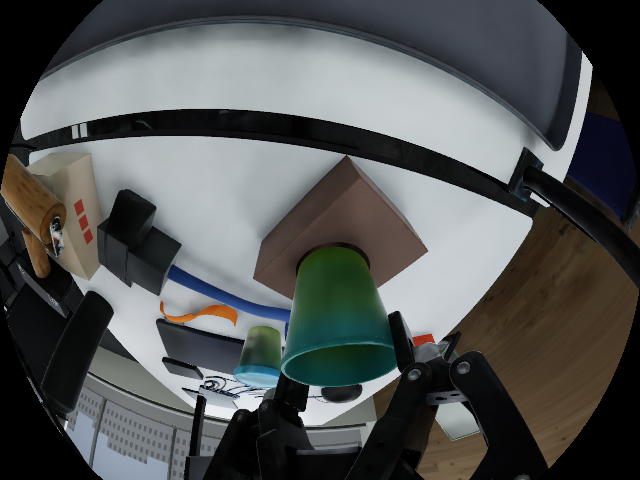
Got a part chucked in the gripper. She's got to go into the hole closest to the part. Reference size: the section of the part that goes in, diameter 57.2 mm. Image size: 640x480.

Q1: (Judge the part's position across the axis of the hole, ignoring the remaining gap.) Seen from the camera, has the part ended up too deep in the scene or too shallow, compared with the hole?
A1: Too shallow
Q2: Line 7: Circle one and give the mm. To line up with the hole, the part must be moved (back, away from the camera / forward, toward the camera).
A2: Back, away from the camera, 2.8 mm
